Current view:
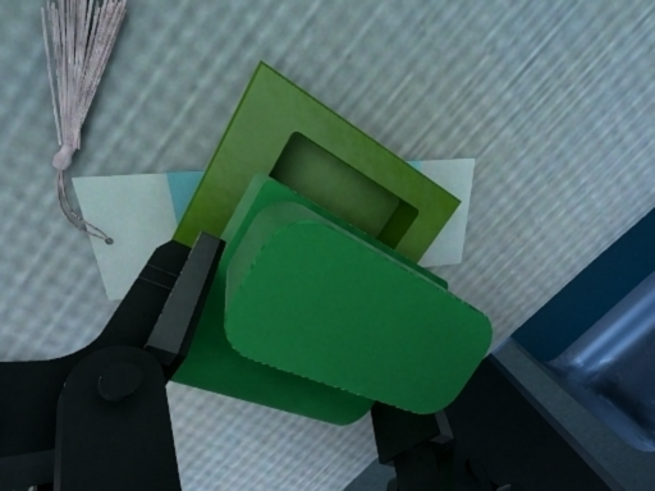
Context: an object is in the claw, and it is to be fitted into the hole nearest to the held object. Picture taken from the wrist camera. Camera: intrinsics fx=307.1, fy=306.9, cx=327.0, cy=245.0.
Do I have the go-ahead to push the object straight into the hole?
No. Swing the object's tail end 8° to the left and 2° away from the viewer, pivoting on its leading end. Move the object 16.8 mm to the right and 7.4 mm toward the viewer. Then guide it straight in.
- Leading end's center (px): (293, 290)
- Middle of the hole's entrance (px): (322, 238)
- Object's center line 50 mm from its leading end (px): (334, 383)
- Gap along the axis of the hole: 25.7 mm
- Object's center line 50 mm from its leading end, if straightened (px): (307, 399)
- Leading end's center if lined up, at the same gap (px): (332, 261)
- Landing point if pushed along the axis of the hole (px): (289, 263)
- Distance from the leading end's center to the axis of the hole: 18.3 mm
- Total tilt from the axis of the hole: 8°
